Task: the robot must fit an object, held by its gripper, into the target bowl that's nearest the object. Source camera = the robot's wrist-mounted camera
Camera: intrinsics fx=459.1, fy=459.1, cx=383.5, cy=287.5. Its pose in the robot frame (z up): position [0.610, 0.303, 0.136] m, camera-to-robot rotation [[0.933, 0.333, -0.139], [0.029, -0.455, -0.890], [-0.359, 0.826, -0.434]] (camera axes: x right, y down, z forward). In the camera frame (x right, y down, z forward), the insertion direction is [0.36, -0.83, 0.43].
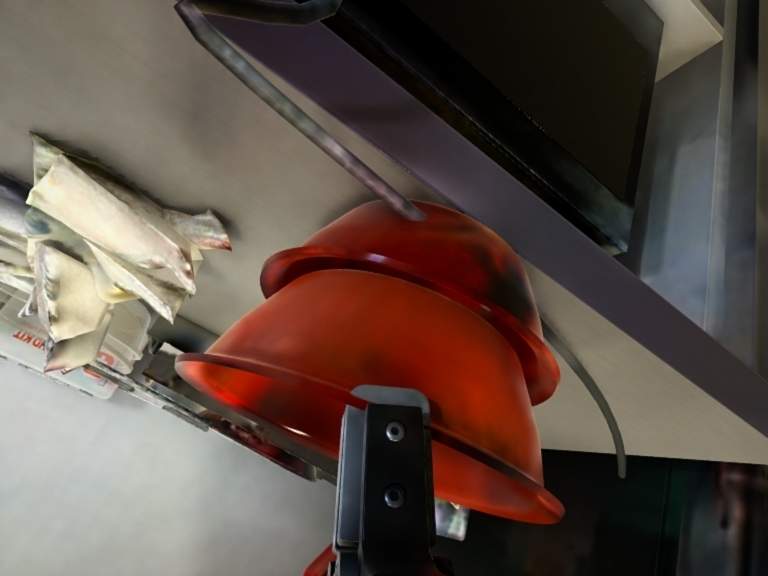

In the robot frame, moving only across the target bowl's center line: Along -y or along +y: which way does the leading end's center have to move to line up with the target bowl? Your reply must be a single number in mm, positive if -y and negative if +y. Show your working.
Move right ≈ 0.8 mm, along [1.00, -0.07, 0.00]
Move to the far side ≈ 28.1 mm, along [-0.07, -1.00, 0.00]
y: 0.8 × -0.07 + 28.1 × -1.0 = -28.2 mm
=> 28.2
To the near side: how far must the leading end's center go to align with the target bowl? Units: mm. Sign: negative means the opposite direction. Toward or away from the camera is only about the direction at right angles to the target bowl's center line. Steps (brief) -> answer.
Leading end at (402, 331), target bowl at (398, 344)
Gap along the axis ≈ 3.9 mm
Pushed straight in, it lands at (404, 324)
Its miss has a component of 20.8 px to the near side
Scale that way ≈ 0.74 px/mm
Offset = 20.8 / 0.74 = 28.1 mm
=> -28.1
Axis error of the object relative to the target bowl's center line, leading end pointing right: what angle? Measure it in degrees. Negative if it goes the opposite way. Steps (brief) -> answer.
Leading end at (402, 331)
20 mm back along its center line: (387, 371)
If it were straight, that would be at (386, 371)
The difference has a component of 0.8 px right
At about 2.29 px/mm, that's 0.8 / 2.29 = 0.3 mm
Its tail end leans asin(0.3 / 20) = 1° that way, so its leading end points left
=> -1
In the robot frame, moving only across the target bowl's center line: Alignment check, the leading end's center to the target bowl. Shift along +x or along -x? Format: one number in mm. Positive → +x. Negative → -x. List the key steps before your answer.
Move right ≈ 0.8 mm, along [1.00, -0.07, 0.00]
Move to the far side ≈ 28.1 mm, along [-0.07, -1.00, 0.00]
x: 0.8 × 1.0 + 28.1 × -0.07 = -1.2 mm
=> -1.2
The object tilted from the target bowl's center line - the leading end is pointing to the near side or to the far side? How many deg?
0 degrees
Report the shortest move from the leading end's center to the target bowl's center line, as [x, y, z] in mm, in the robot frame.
[-1.3, -28.0, 0.0]
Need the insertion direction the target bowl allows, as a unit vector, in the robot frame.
[0.00, 0.00, -1.00]
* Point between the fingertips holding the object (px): (384, 397)
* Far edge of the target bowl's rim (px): (384, 380)
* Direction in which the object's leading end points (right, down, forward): [0.34, -0.83, 0.44]
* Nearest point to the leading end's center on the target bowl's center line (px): (396, 351)
